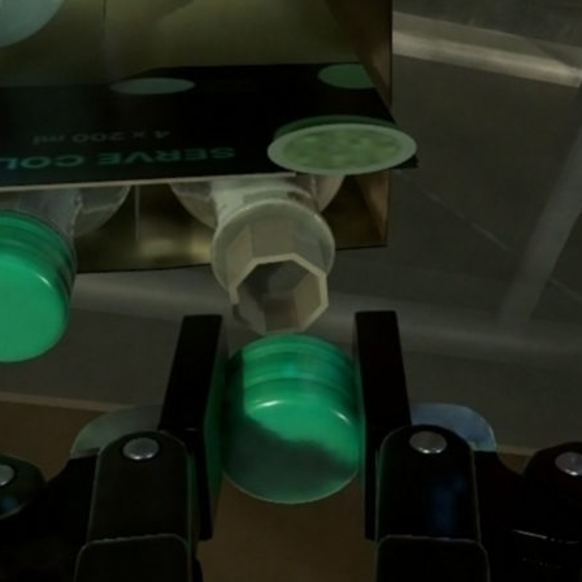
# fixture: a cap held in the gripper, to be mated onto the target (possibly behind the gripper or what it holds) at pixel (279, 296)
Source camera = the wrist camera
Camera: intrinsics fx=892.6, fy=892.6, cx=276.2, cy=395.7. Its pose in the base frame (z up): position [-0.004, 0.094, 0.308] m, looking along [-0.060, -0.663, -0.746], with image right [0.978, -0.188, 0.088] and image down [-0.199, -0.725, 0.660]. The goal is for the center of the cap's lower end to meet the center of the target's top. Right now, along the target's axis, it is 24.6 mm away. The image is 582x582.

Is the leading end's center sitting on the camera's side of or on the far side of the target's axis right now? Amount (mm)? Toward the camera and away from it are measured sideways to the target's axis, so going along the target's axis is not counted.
far side, 2.9 mm
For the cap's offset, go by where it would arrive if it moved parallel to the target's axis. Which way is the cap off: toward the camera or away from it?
Away from the camera, 2.9 mm.
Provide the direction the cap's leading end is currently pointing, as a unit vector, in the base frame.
[0.10, -0.02, -0.99]
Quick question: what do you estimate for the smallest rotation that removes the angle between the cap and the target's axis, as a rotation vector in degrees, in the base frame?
[1, 6, 0]
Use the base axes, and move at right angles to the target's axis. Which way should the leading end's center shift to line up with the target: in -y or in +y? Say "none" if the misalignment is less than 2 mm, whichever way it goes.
+y
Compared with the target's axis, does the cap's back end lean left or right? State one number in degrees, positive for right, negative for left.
-6
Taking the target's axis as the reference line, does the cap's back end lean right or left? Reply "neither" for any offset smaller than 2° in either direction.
left
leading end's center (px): (289, 389)
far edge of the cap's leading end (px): (297, 440)
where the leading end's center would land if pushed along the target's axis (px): (277, 308)
